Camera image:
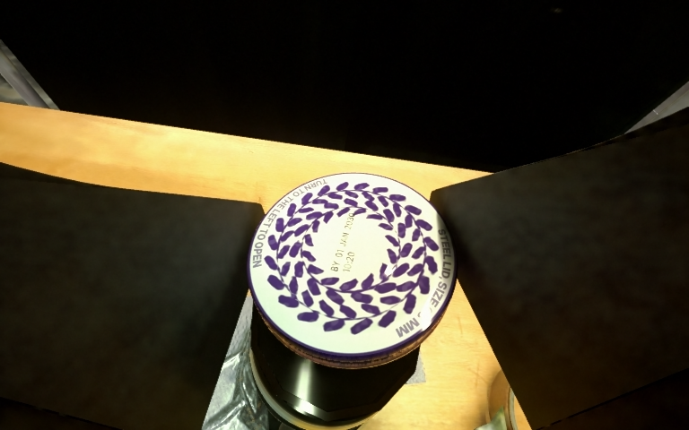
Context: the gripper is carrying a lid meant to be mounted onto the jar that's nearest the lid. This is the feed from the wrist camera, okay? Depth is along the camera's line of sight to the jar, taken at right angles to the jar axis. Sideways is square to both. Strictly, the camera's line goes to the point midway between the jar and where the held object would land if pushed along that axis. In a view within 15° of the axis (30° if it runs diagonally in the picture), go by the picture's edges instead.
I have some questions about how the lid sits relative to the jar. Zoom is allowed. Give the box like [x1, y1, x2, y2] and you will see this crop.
[170, 20, 580, 430]
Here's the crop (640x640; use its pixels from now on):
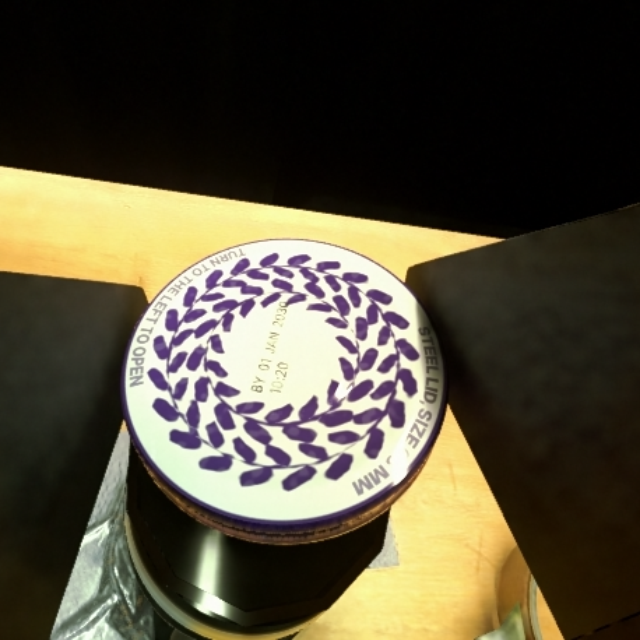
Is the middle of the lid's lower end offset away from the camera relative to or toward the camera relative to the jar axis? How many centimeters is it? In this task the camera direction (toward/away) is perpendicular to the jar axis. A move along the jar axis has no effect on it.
1.5 cm away
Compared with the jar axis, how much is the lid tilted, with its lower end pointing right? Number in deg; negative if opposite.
11.9
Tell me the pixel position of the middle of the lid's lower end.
(282, 369)
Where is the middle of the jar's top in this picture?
(266, 453)
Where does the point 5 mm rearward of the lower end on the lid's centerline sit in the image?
(281, 357)
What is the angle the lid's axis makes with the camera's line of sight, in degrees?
28.6
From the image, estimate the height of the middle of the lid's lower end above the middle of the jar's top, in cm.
1.2
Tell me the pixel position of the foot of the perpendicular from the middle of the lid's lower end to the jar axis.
(274, 437)
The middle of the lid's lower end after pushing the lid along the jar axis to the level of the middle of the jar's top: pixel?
(274, 390)
